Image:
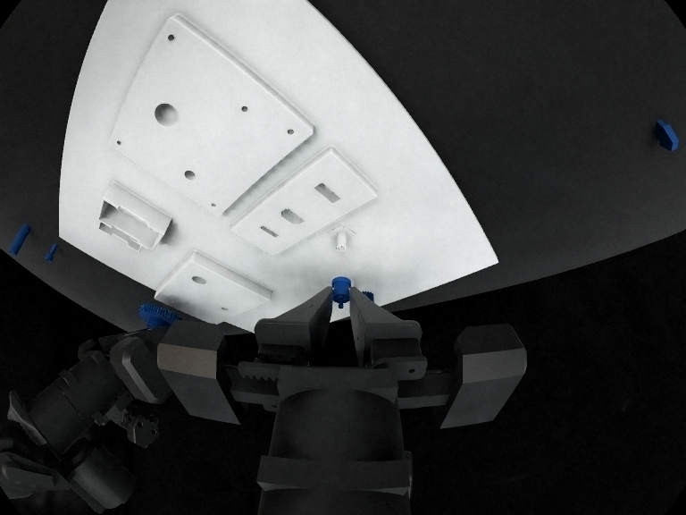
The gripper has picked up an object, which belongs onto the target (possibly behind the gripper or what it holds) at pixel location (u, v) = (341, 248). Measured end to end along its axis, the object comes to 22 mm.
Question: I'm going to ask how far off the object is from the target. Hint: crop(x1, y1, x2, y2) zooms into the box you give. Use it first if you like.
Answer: crop(290, 220, 390, 320)
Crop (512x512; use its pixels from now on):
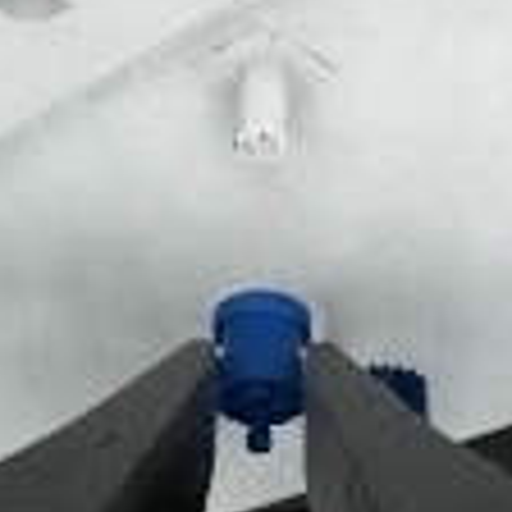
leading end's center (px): [262, 316]
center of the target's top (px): [261, 146]
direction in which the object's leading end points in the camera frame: [0.02, -0.78, 0.62]
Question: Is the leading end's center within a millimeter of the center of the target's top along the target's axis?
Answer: no
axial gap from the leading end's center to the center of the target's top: 0.031 m
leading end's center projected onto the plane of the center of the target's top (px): [265, 146]
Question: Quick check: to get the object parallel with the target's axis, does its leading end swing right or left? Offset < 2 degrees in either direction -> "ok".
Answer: ok
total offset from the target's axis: 0.001 m
